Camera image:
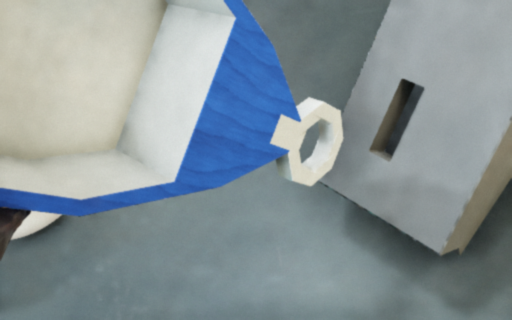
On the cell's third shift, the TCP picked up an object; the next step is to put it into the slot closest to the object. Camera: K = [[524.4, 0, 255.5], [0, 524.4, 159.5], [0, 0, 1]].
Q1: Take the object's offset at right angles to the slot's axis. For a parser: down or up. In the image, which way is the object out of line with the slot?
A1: down
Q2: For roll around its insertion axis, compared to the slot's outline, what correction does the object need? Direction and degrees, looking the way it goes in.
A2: Clockwise 8.0°
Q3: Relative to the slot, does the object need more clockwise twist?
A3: Yes.
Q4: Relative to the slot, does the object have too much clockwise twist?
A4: No.
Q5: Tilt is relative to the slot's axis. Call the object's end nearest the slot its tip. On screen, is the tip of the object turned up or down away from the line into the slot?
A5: down
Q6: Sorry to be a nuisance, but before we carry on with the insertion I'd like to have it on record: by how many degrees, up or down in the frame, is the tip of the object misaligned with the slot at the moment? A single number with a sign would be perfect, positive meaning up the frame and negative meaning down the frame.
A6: -10.7°
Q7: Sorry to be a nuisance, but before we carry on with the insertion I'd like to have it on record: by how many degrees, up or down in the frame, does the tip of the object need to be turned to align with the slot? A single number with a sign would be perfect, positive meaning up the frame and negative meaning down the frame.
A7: +10.7°
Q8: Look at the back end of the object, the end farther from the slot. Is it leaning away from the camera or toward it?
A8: Away
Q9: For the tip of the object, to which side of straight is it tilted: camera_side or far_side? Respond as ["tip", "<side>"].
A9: ["tip", "camera_side"]
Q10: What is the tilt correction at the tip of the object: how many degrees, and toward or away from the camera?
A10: 1.6° away from the camera
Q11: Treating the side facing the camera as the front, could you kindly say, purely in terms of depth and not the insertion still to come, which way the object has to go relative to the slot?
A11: Toward the front
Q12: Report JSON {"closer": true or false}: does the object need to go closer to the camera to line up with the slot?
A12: {"closer": true}
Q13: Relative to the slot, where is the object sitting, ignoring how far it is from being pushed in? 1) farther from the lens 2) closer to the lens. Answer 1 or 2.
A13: 1
